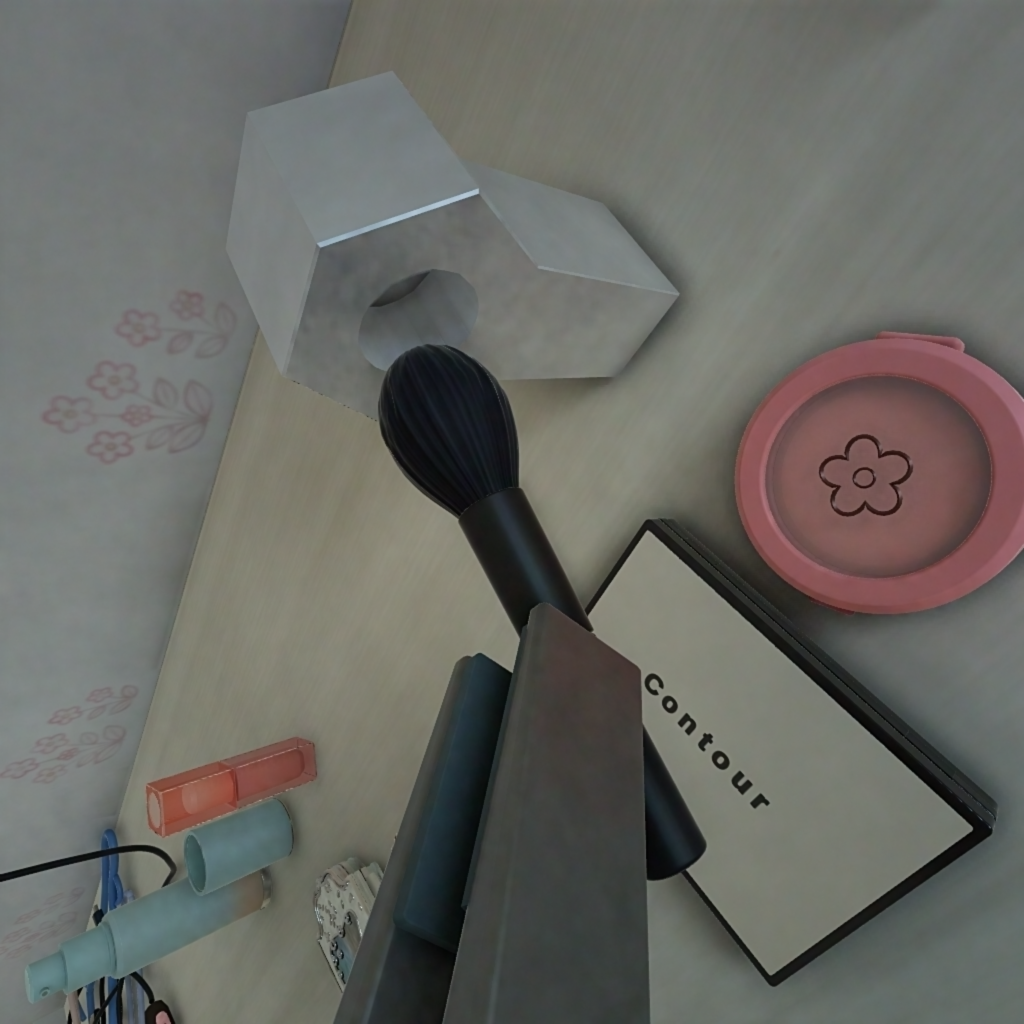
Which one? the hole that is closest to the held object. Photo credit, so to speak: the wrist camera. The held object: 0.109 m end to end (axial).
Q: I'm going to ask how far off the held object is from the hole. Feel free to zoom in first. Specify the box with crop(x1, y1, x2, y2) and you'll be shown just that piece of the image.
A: crop(230, 50, 800, 620)
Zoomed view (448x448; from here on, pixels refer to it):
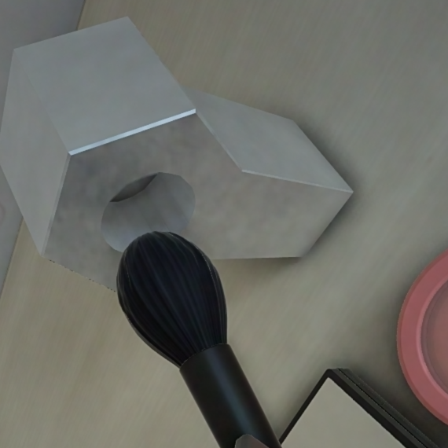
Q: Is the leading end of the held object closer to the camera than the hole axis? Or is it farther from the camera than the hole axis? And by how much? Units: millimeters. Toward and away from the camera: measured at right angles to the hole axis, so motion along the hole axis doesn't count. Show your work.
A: Leading end at (144, 242), hole at (150, 216)
Gap along the axis ≈ 4.9 mm
Pushed straight in, it lands at (137, 229)
Its miss has a component of 5.3 px farther from the camera
Scale that way ≈ 2.49 px/mm
Offset = 5.3 / 2.49 = 2.1 mm
=> 2.1 mm farther
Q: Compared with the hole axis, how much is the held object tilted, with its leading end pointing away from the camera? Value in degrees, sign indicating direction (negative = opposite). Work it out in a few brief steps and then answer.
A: If it were straight, the held object would be seen about 51° from end-on
It's seen about 58° from end-on
Its back end leans 58 - 51 = 7° farther from the camera, so its leading end points closer to the camera
=> -7
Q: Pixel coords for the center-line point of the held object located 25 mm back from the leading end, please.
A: (182, 316)
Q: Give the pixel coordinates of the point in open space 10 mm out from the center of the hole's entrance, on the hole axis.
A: (165, 241)
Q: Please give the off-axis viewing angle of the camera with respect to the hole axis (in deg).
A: 49
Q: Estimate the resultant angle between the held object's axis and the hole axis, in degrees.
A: 7
